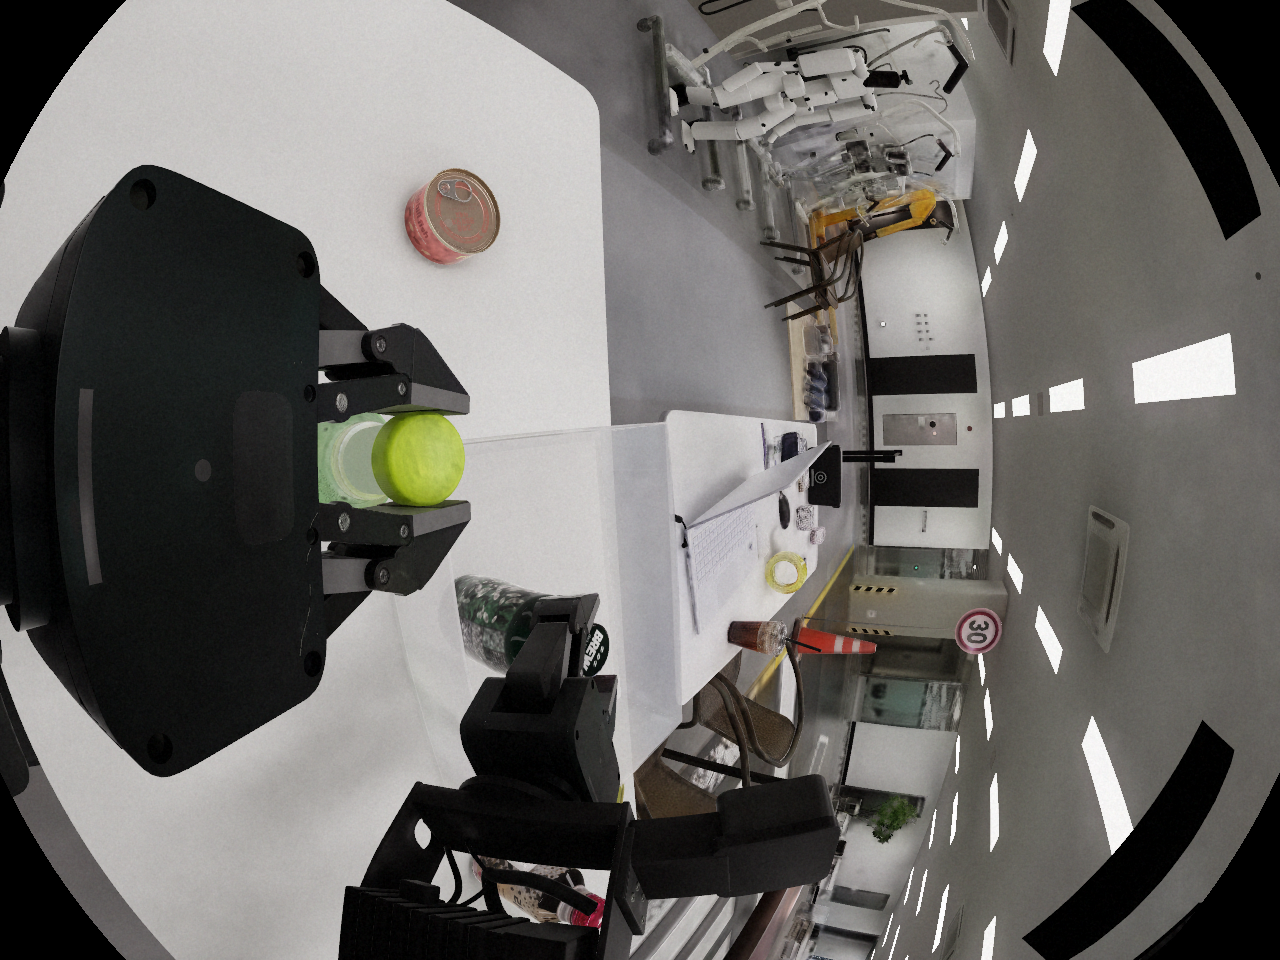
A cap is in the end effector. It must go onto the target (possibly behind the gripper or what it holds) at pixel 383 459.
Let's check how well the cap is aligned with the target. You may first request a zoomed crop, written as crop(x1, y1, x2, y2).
crop(320, 380, 480, 540)
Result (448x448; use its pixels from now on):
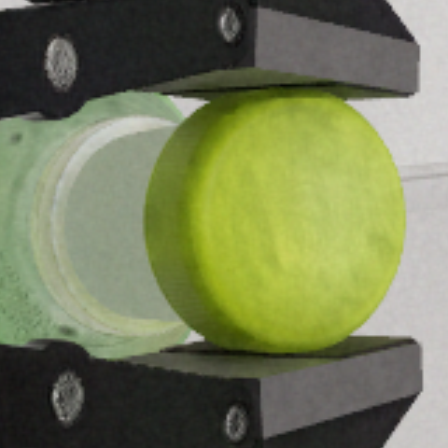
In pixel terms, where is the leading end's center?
(257, 221)
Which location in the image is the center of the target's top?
(177, 223)
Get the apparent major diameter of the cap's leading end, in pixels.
262 px
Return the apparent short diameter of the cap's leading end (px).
220 px
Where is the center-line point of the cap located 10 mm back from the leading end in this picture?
(299, 219)
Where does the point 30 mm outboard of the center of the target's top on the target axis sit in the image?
(291, 217)
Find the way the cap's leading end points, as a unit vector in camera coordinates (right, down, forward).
[-0.82, -0.02, 0.57]
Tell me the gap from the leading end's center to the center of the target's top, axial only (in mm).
25.3 mm
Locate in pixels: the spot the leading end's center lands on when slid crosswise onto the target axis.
(271, 218)
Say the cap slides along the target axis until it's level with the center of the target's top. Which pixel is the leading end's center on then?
(165, 226)
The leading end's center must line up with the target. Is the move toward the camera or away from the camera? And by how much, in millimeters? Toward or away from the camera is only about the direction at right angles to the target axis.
away, 1.9 mm
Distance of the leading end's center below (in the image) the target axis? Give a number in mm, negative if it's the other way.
0.2
